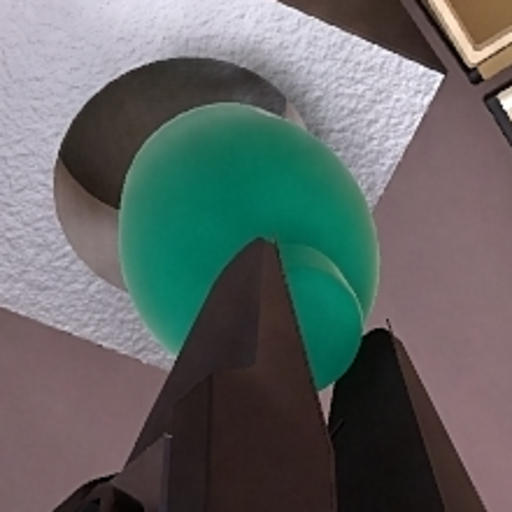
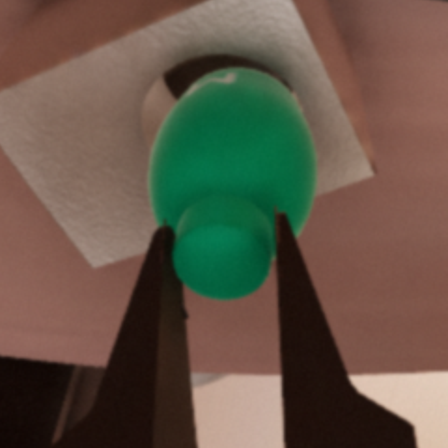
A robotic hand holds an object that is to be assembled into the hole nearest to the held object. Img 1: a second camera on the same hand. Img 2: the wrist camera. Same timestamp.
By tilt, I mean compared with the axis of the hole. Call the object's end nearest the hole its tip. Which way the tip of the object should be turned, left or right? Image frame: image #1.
It should be turned to the right.
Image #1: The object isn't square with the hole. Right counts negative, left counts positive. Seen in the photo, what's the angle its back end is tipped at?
-4.9°
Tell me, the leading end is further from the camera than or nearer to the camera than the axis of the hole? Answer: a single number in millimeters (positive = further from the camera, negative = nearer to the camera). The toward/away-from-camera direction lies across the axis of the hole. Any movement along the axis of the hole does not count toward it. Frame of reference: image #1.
2.0
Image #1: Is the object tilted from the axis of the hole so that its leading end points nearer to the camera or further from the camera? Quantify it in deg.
3.3 deg further
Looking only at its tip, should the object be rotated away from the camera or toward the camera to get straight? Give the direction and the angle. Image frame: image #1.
Toward the camera, 3.3°
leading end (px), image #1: (220, 197)
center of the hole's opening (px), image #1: (186, 181)
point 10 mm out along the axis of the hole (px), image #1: (194, 216)
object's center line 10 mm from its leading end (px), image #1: (236, 226)
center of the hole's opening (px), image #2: (222, 126)
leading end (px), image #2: (239, 124)
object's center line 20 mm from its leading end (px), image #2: (231, 182)
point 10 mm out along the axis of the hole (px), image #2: (219, 158)
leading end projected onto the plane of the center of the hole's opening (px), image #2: (240, 117)
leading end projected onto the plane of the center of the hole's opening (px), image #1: (218, 189)
